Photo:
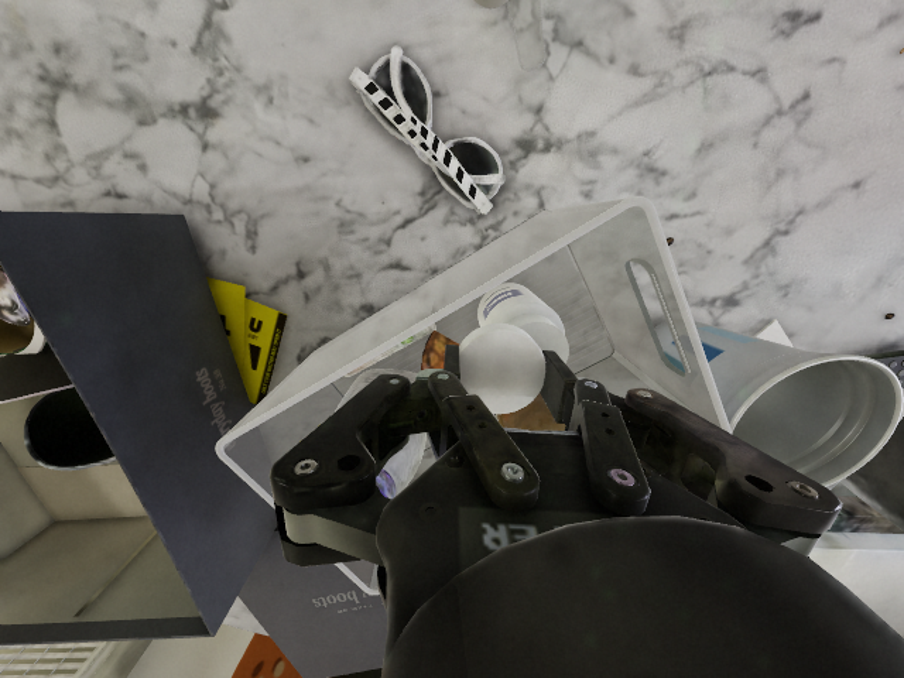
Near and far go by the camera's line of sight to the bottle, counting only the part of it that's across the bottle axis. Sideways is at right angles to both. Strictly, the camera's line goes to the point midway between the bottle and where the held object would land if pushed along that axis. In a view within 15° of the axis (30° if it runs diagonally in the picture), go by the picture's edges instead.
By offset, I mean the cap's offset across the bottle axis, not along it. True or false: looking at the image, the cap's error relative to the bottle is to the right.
False

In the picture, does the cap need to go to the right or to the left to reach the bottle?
It needs to go to the right.

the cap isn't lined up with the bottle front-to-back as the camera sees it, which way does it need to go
back, away from the camera

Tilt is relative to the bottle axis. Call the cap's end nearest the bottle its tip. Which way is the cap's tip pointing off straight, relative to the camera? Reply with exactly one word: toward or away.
away

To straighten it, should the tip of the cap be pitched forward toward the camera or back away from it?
The tip should be pitched forward toward the camera.

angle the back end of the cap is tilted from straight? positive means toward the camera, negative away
+4°
